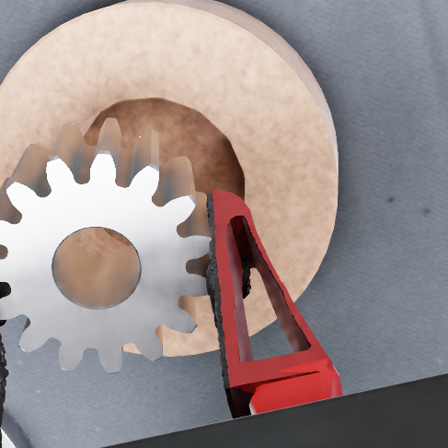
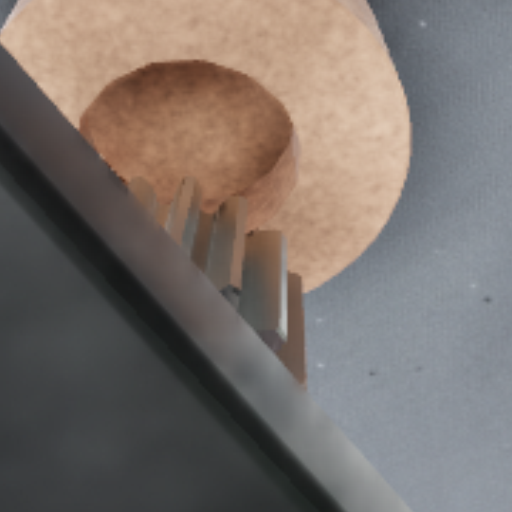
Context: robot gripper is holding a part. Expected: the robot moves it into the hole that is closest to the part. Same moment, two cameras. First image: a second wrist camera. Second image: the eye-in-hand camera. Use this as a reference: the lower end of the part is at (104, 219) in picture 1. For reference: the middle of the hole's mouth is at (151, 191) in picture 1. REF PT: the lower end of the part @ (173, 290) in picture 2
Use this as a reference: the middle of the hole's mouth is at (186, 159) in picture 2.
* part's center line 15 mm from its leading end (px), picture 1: (100, 246)
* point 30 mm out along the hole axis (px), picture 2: (178, 266)
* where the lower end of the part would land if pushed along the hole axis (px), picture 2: (182, 176)
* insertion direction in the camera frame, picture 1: [0.17, -0.30, 0.94]
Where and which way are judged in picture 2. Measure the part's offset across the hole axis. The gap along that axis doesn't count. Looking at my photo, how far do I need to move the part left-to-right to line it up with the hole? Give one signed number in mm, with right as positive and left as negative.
+0.6 mm
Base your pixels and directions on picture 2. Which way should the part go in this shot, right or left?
It should go right.
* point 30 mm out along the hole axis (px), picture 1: (121, 232)
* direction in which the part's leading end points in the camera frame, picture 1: [-0.03, -0.33, 0.94]
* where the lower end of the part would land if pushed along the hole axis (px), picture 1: (137, 179)
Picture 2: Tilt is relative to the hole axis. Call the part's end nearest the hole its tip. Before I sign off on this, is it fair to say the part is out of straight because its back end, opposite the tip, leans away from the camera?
No
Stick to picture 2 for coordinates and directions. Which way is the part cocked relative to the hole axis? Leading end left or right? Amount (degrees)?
5° right
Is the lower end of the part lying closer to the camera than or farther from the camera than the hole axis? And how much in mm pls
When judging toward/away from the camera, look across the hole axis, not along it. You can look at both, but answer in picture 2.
4.3 mm farther
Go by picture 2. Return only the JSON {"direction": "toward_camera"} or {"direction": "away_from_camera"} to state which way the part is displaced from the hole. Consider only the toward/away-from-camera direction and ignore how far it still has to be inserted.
{"direction": "away_from_camera"}
